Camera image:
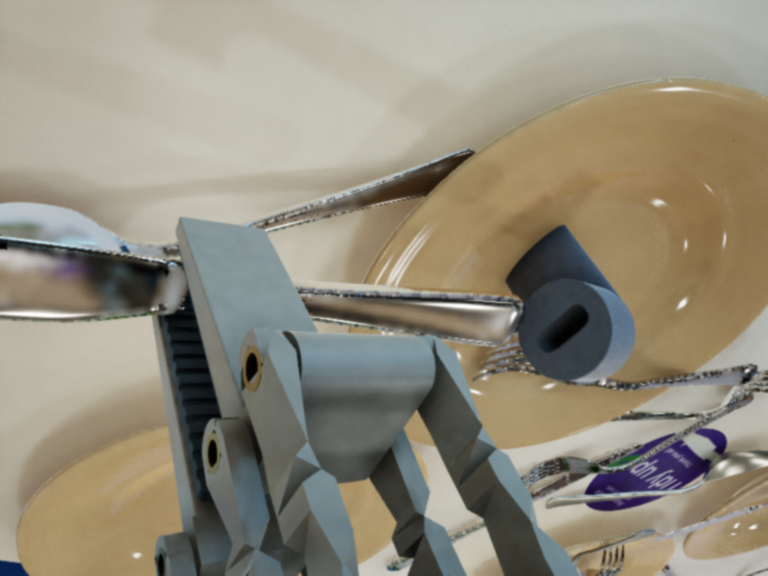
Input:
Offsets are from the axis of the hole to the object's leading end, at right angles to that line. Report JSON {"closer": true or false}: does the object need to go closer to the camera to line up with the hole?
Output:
{"closer": true}

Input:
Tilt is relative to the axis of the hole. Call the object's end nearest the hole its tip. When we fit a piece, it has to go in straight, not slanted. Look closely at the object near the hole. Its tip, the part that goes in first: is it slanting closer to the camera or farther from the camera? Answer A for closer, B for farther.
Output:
A

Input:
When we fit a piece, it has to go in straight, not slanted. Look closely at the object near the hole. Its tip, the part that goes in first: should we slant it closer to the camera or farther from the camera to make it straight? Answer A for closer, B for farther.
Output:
B

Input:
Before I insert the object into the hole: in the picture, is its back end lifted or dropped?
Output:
Dropped

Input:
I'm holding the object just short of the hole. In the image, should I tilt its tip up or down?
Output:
Down

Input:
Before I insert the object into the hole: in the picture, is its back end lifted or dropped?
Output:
Dropped
